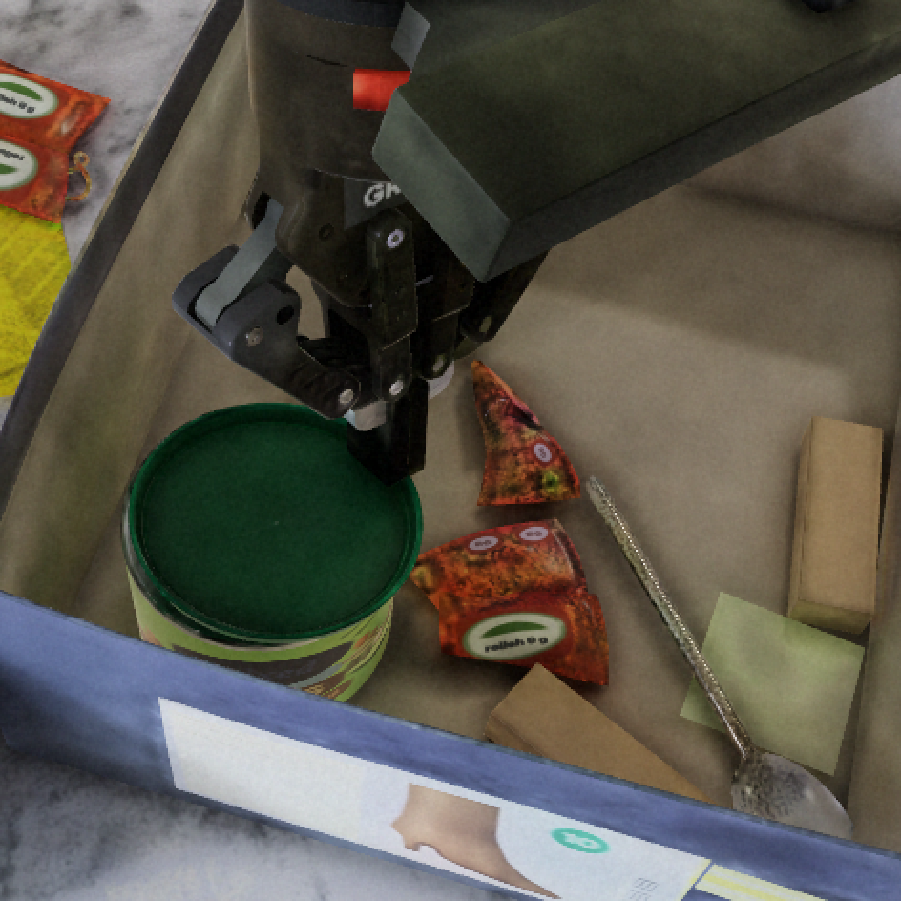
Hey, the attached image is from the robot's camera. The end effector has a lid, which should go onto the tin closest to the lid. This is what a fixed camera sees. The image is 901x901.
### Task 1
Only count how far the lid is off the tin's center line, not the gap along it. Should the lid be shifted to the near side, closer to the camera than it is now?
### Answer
No
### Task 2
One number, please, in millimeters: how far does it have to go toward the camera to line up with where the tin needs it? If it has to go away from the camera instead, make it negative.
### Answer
-7.7 mm
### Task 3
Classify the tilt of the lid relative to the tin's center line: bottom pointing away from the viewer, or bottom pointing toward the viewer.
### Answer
toward
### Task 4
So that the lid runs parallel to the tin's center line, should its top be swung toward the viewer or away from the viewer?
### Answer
toward
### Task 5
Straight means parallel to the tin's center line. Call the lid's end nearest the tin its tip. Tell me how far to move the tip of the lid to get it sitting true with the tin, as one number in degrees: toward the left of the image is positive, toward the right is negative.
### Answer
-4°
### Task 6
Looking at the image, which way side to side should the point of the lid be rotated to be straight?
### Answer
Right
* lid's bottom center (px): (275, 525)
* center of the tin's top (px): (260, 519)
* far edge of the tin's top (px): (256, 401)
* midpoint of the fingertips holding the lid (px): (386, 460)
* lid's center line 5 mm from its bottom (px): (276, 515)
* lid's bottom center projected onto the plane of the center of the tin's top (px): (276, 540)
